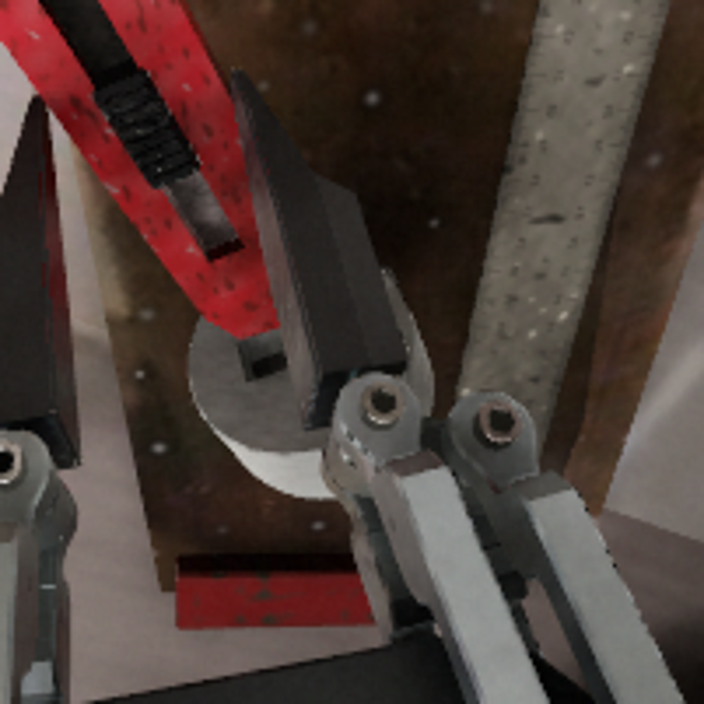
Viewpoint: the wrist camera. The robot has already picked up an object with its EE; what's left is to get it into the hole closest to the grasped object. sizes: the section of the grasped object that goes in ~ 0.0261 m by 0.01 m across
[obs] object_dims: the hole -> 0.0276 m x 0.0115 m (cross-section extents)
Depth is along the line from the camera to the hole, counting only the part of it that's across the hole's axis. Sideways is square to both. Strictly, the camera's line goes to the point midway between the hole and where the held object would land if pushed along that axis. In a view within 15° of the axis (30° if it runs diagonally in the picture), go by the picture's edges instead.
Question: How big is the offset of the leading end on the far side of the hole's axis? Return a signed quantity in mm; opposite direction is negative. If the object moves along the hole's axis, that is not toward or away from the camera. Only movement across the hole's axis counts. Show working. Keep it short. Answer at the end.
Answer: Leading end at (280, 310), hole at (295, 342)
Gap along the axis ≈ 11.7 mm
Pushed straight in, it lands at (295, 335)
Its miss has a component of 6.1 px away from the camera
Scale that way ≈ 3.6 px/mm
Offset = 6.1 / 3.6 = 1.7 mm
Answer: 1.7
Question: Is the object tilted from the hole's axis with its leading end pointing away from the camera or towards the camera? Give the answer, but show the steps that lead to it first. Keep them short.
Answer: Leading end at (280, 310)
50 mm back along its center line: (191, 159)
If it were straight, that would be at (198, 173)
The difference has a component of 16.1 px away from the camera
At about 3.71 px/mm, that's 16.1 / 3.71 = 4.3 mm
Its rear end leans asin(4.3 / 50) = 5° that way, so its leading end points towards the camera
Answer: Towards
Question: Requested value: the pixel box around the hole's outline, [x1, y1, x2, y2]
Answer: [236, 302, 358, 383]
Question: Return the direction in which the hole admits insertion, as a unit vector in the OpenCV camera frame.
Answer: [0.36, 0.59, 0.73]
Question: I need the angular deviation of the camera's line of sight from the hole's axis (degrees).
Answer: 33
